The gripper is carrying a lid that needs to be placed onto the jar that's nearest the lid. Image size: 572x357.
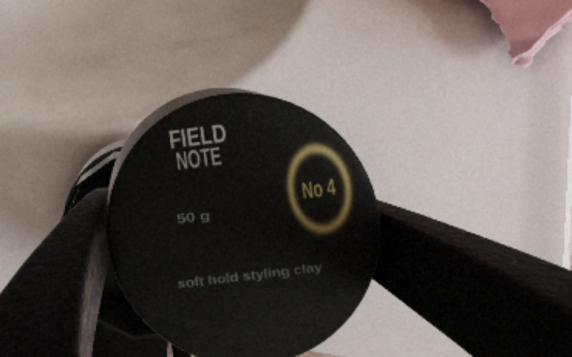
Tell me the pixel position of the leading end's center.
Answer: (223, 203)
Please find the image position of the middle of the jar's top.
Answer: (144, 245)
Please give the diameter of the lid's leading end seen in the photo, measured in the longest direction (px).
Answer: 235
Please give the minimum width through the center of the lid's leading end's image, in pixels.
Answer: 230
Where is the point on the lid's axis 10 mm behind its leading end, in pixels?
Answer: (233, 216)
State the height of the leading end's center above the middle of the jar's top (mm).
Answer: 21.3
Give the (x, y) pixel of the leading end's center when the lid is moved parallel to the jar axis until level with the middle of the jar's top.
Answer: (210, 186)
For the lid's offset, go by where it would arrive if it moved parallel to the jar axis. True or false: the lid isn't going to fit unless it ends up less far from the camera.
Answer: False
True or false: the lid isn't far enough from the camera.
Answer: True
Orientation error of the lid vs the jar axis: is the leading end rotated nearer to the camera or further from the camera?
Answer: Nearer
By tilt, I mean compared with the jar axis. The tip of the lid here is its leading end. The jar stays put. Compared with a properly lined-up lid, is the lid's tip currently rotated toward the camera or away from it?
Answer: The tip is rotated 4.5° toward the camera.
